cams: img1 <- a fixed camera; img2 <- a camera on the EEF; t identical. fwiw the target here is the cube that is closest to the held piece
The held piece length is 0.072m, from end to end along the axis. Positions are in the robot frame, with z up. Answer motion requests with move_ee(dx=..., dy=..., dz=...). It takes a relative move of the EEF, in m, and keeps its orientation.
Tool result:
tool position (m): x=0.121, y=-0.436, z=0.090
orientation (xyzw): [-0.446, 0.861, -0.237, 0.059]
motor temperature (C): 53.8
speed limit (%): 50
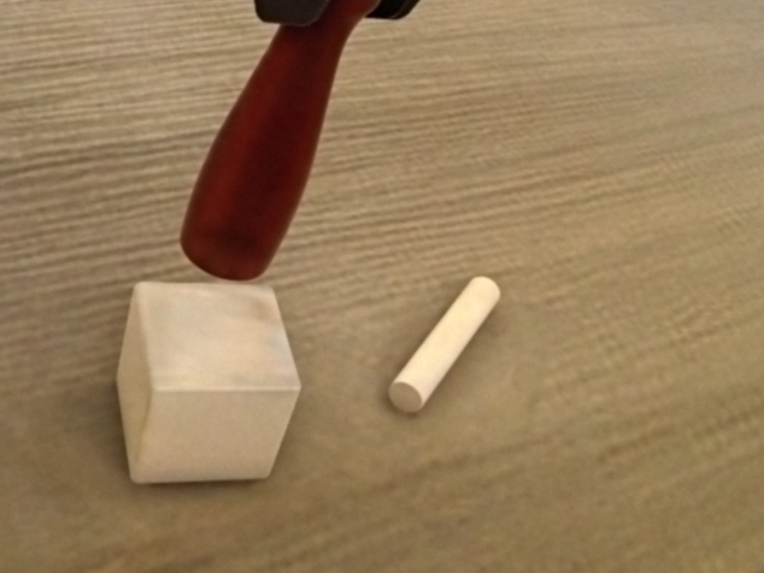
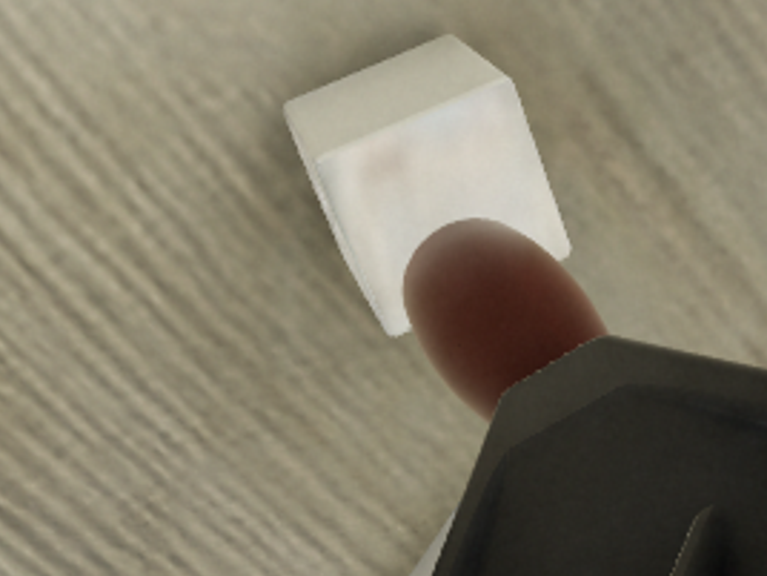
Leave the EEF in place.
move_ee(dx=0.000, dy=0.000, dz=0.000)
